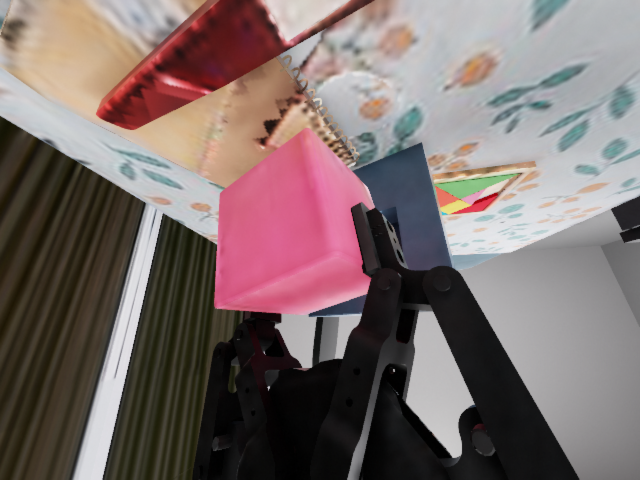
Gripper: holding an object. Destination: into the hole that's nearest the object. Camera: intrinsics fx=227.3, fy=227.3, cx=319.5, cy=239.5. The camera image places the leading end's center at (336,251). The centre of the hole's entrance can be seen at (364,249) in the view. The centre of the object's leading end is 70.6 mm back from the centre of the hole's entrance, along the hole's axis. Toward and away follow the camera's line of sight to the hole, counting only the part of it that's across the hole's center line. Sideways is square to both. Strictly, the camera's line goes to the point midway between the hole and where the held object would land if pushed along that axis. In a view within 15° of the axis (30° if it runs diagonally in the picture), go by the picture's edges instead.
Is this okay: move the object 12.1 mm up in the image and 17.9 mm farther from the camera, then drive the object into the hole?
Not yet. Roll the object 12° clockwise, as seen from its back end. Then make that move, and slide it straight in.
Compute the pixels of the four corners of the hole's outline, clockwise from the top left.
(330,225), (395,206), (408,280), (334,289)
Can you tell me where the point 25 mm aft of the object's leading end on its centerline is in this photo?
(316,240)
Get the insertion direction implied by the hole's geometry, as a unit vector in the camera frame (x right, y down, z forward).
[0.55, 0.27, 0.79]
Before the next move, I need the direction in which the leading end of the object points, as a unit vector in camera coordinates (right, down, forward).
[0.56, 0.31, 0.77]
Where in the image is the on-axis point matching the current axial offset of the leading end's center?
(326,227)
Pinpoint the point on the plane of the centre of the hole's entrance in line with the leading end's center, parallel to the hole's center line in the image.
(373,268)
